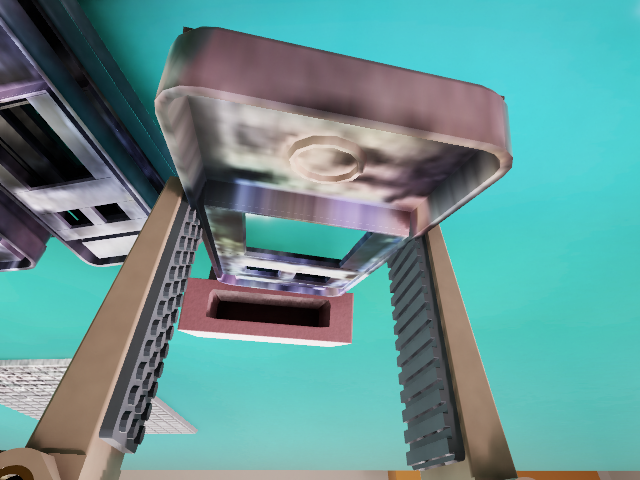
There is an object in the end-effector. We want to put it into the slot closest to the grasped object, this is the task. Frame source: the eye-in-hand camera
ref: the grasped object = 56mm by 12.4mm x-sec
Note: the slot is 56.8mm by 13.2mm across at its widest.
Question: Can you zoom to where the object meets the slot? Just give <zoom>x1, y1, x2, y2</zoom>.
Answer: <zoom>30, 40, 420, 430</zoom>
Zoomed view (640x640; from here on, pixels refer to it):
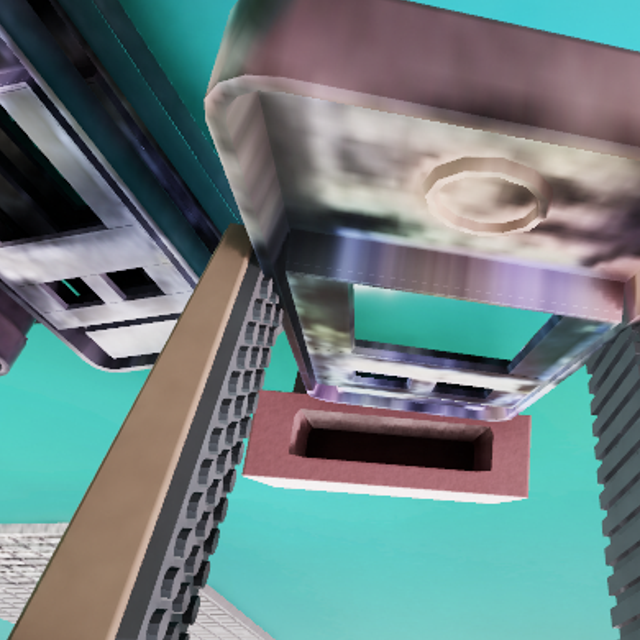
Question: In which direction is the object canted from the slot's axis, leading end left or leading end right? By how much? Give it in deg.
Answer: Left, 2°
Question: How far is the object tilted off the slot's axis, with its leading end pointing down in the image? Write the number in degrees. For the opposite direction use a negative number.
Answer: +1
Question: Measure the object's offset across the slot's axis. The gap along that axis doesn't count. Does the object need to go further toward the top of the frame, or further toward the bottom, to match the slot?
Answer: Further toward the bottom
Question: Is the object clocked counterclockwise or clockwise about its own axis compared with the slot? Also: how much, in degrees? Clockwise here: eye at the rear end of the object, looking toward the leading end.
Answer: Clockwise, 1°
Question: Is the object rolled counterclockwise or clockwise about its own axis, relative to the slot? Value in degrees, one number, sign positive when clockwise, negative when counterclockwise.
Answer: +1
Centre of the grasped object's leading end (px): [412, 391]
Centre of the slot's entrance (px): [394, 441]
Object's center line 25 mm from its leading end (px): [420, 369]
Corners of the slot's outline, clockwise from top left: [295, 408], [494, 426], [491, 473], [288, 456]
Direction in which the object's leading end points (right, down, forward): [-0.18, 0.31, 0.93]
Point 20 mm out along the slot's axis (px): [396, 431]
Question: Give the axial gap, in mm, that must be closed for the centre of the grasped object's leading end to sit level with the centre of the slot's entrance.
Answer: Can't tell exactly from nearly end-on: about 0 to 13 mm. A side view would settle it.
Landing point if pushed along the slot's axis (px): [411, 393]
